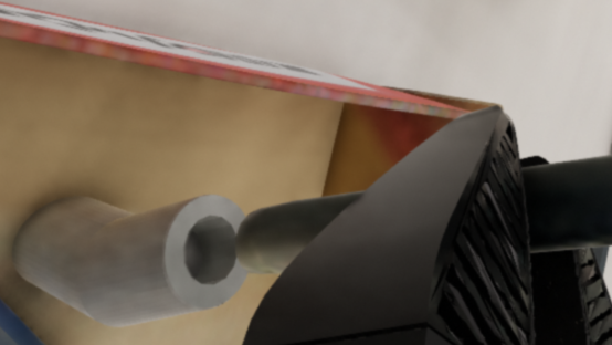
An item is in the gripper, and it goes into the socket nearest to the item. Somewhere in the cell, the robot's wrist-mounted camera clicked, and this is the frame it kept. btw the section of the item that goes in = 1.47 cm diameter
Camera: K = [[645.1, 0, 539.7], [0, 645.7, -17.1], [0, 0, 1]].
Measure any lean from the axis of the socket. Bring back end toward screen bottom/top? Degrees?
Toward screen top, 5°

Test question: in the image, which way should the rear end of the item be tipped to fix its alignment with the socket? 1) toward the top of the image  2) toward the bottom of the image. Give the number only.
1

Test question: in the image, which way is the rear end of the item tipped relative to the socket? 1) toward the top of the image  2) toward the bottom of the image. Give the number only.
2

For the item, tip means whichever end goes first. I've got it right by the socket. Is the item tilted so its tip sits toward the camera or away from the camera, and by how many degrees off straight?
Tip away from the camera, 4°

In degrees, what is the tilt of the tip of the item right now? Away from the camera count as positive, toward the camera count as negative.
+4°

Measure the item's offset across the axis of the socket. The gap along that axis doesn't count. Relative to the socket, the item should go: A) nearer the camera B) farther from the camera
B
